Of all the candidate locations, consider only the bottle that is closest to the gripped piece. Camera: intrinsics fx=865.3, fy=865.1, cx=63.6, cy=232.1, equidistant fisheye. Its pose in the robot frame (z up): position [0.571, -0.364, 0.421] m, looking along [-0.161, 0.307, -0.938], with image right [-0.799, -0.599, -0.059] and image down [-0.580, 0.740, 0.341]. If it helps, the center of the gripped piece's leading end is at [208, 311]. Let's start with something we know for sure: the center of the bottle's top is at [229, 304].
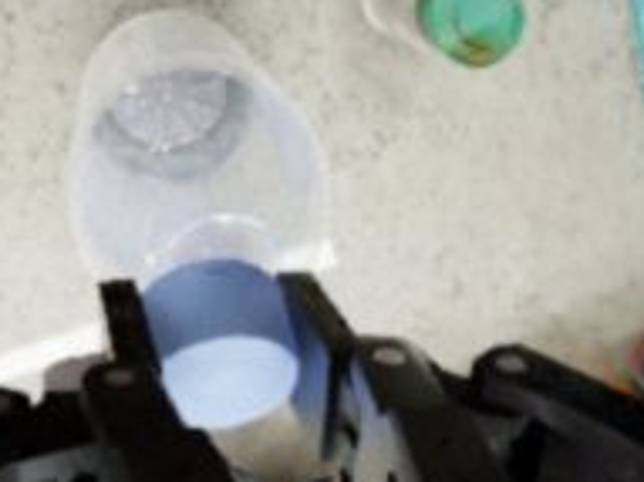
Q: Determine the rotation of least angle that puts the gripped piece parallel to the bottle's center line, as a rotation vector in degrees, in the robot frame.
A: [16, 19, 0]
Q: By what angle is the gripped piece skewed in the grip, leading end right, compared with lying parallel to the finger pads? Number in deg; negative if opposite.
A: +1
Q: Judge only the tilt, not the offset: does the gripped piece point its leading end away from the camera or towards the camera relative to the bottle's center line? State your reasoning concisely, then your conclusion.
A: If it were straight, the gripped piece would be seen about 26° from end-on
It's seen about 50° from end-on
Its rear end leans 50 - 26 = 24° away from the camera, so its leading end points towards the camera
Final answer: towards
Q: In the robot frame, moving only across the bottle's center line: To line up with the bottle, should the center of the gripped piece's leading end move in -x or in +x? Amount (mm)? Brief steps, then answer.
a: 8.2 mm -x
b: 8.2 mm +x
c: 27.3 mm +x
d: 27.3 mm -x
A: Move right ≈ 4.6 mm, along [-0.59, -0.81, 0.00]
Move away from the camera ≈ 6.8 mm, along [-0.81, 0.59, 0.00]
x: 4.6 × -0.59 + 6.8 × -0.81 = -8.2 mm
Final answer: a
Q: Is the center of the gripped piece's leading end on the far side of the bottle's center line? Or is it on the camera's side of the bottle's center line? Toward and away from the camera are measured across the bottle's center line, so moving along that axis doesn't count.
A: camera's side
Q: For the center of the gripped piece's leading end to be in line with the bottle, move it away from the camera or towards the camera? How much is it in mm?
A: away, 6.8 mm
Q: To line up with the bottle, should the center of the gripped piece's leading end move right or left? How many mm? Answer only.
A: right, 4.6 mm
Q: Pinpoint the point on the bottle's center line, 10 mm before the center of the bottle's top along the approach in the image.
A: [235, 324]
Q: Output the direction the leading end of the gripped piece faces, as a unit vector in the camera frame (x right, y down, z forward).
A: [-0.04, -0.69, 0.72]
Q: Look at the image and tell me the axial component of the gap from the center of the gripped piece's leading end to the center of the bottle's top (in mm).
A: 14.9 mm
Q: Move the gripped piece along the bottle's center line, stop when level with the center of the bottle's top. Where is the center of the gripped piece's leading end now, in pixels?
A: [201, 281]
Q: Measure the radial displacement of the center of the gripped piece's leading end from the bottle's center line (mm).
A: 8.2 mm
